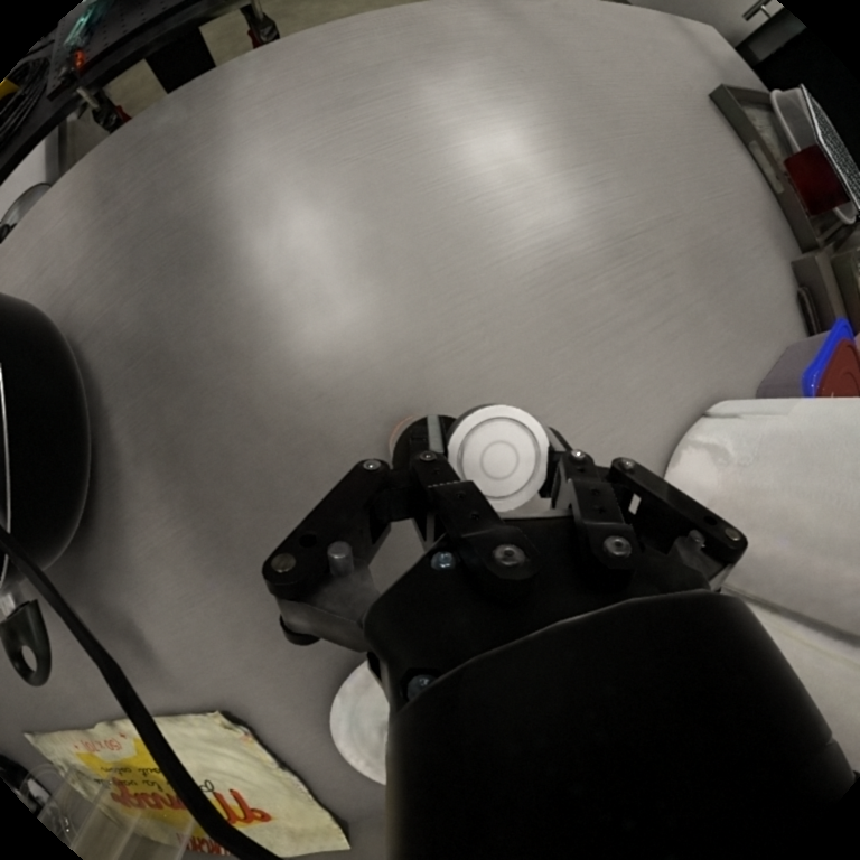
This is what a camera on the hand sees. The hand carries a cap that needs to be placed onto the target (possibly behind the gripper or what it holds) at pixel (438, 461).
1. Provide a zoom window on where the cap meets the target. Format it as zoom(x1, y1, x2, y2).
zoom(340, 290, 660, 610)
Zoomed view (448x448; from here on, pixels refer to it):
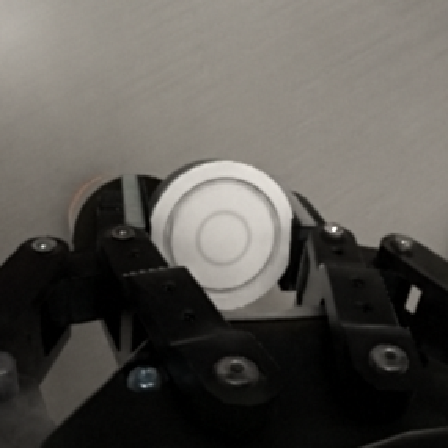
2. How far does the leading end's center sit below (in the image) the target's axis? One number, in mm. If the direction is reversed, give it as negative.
-4.6
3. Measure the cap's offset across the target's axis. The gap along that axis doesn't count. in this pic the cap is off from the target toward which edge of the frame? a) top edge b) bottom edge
a
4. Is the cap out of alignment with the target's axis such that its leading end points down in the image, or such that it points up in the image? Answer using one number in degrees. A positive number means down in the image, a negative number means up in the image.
-4.6
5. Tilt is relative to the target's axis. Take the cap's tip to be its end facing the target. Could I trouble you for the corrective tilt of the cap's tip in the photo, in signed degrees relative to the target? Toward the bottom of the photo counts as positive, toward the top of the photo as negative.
+4.6°
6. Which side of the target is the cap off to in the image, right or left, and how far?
Right, 19.1 mm
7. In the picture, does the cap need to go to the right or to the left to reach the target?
It needs to go to the left.
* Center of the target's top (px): (137,239)
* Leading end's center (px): (212,229)
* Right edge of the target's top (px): (201,238)
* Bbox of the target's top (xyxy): [73, 175, 199, 301]
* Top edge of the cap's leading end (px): (214,158)
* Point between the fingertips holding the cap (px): (197,200)
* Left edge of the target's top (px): (72,240)
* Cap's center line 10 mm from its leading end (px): (221,236)
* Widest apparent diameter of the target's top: 130 px
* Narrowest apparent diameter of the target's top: 125 px
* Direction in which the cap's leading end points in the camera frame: [-0.07, -0.13, 0.99]
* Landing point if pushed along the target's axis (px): (197,223)
